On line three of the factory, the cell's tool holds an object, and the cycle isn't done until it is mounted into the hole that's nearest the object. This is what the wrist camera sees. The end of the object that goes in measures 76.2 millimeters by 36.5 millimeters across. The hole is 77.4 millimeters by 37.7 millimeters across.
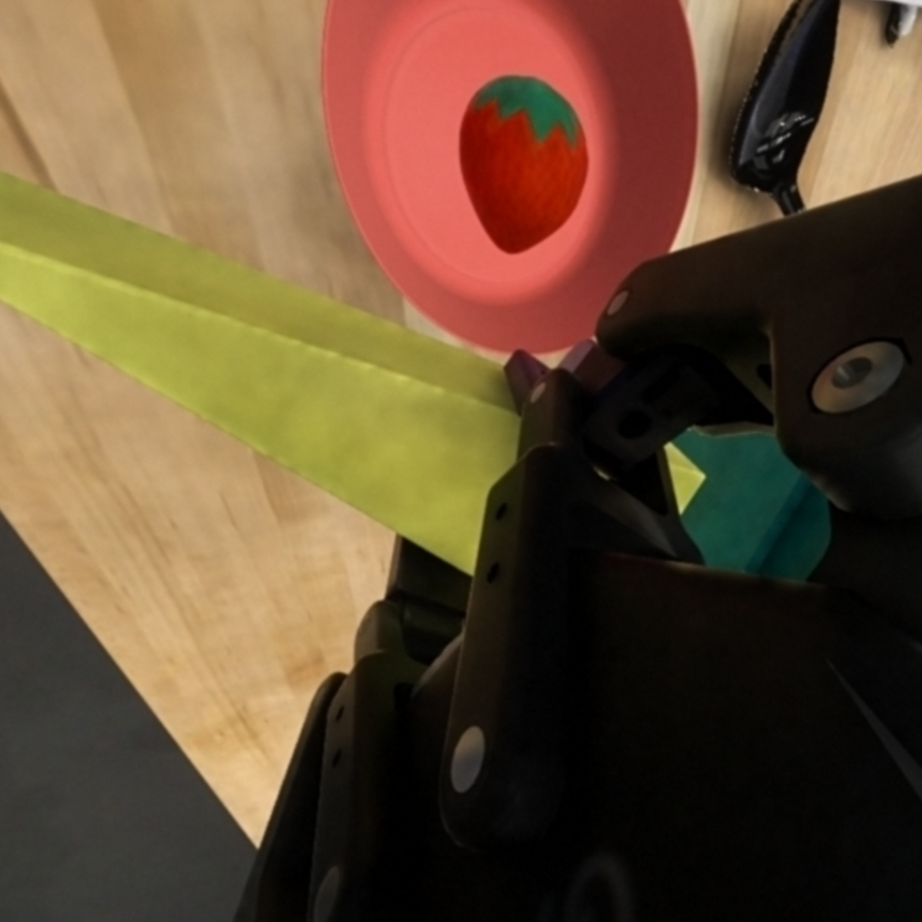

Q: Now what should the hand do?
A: Tilt the object's back end 4 degrees toward the bottom of the picture, pivoting on its leading end. Roll it 6 degrees anticlockwise, as seen from its back end. Then push it straight in.

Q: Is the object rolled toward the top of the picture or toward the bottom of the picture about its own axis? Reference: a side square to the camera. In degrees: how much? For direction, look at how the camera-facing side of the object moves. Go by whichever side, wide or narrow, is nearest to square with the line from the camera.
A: down, 34 degrees

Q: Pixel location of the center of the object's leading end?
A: [619, 537]

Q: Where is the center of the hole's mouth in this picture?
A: [799, 548]

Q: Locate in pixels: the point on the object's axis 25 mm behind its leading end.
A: [560, 528]

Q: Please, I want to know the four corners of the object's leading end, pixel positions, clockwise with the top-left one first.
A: [647, 420], [707, 476], [592, 647], [560, 578]

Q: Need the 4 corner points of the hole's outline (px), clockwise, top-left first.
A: [810, 458], [885, 496], [787, 635], [733, 586]

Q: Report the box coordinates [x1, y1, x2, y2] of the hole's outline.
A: [733, 458, 885, 635]

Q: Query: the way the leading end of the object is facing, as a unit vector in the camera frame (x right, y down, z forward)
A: [0.85, 0.14, 0.51]

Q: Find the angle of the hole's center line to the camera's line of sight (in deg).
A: 31 degrees

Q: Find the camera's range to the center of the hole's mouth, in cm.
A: 24.5 cm

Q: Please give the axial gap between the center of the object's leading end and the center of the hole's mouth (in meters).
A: 0.1093 m

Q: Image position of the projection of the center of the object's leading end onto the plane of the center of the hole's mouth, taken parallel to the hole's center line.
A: [798, 547]

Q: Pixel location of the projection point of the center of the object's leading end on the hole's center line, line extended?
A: [620, 537]
